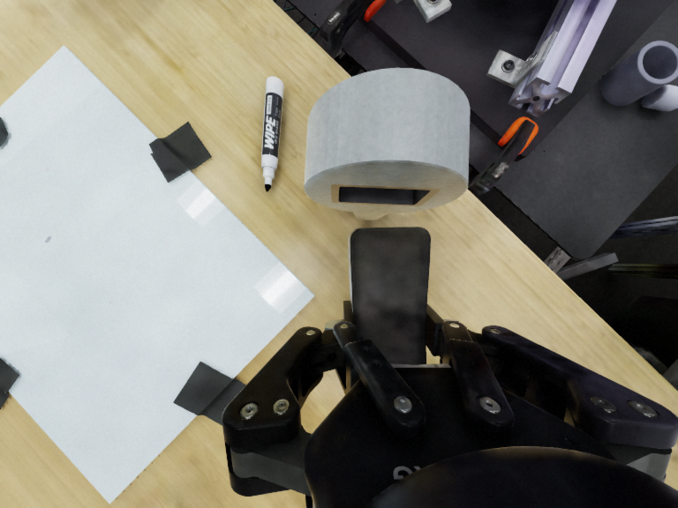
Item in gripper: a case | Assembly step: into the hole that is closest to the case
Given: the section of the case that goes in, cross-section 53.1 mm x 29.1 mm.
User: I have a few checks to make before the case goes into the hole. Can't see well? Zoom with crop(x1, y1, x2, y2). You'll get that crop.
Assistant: crop(200, 120, 510, 430)
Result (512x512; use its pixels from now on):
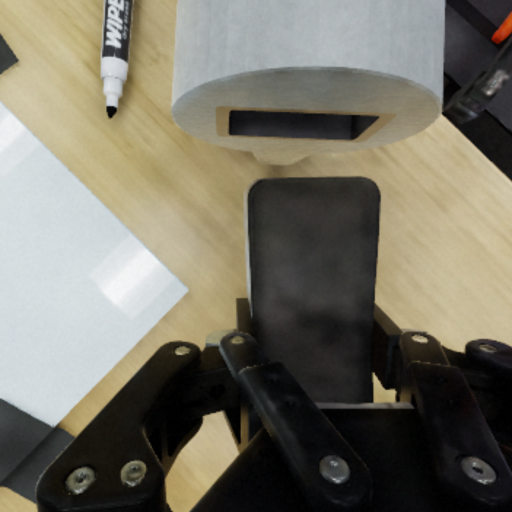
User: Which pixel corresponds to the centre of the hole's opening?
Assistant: [297, 126]
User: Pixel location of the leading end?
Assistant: [307, 176]
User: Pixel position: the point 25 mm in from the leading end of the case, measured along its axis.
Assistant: [307, 235]
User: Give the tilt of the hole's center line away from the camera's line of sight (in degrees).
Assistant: 73
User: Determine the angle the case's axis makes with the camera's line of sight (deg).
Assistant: 88
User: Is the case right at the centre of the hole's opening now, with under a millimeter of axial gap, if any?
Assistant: No
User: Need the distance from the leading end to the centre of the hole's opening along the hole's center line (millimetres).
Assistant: 20.4
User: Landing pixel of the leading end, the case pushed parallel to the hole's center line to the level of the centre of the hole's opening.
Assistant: [309, 128]
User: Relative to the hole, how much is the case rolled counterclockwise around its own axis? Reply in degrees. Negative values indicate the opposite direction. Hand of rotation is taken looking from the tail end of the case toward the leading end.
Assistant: 0
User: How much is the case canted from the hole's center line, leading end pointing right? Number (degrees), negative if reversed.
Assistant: -2
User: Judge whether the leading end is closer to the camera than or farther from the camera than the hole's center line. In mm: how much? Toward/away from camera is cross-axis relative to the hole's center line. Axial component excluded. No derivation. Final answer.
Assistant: 2.0 mm farther
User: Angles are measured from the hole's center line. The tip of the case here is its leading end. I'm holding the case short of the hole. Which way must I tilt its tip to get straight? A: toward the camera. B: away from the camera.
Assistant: B
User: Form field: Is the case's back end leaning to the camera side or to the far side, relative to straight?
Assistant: The back end leans 8° to the far side.
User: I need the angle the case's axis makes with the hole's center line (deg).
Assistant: 8
